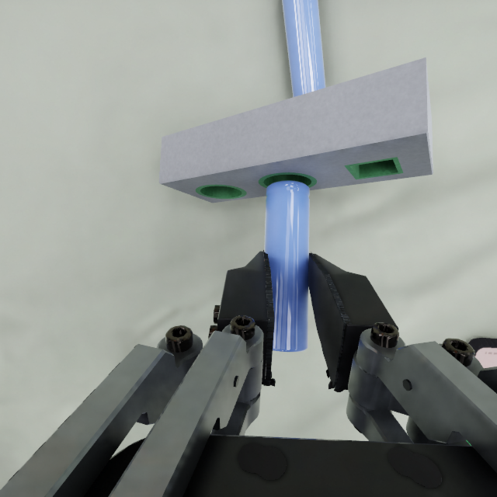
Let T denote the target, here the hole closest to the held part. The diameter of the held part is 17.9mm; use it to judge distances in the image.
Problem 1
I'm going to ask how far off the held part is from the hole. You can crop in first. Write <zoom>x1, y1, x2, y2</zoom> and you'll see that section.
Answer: <zoom>190, 170, 380, 360</zoom>
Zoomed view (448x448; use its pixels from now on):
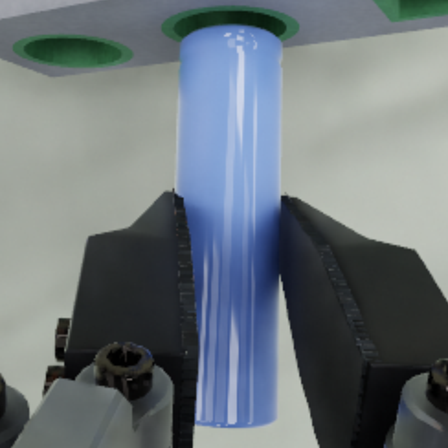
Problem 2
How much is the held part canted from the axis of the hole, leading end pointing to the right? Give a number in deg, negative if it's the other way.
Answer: 0
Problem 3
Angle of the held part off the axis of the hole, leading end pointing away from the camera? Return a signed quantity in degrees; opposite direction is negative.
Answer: 3
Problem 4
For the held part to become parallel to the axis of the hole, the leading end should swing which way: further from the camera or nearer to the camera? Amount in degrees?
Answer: Nearer, 3°
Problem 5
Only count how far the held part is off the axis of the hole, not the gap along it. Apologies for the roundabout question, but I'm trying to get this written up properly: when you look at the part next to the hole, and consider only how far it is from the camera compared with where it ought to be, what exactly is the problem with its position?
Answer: It's too close to the camera
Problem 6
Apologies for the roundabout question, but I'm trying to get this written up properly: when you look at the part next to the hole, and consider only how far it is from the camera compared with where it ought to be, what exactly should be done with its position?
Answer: Move it farther from the camera
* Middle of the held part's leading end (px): (230, 41)
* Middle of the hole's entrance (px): (229, 29)
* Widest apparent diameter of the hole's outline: 113 px
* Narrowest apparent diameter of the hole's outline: 35 px
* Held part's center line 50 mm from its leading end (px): (224, 327)
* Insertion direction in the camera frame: [0.04, -0.99, 0.11]
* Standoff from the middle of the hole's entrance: 2.9 mm
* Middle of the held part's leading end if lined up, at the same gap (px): (229, 44)
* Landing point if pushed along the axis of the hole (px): (231, 25)
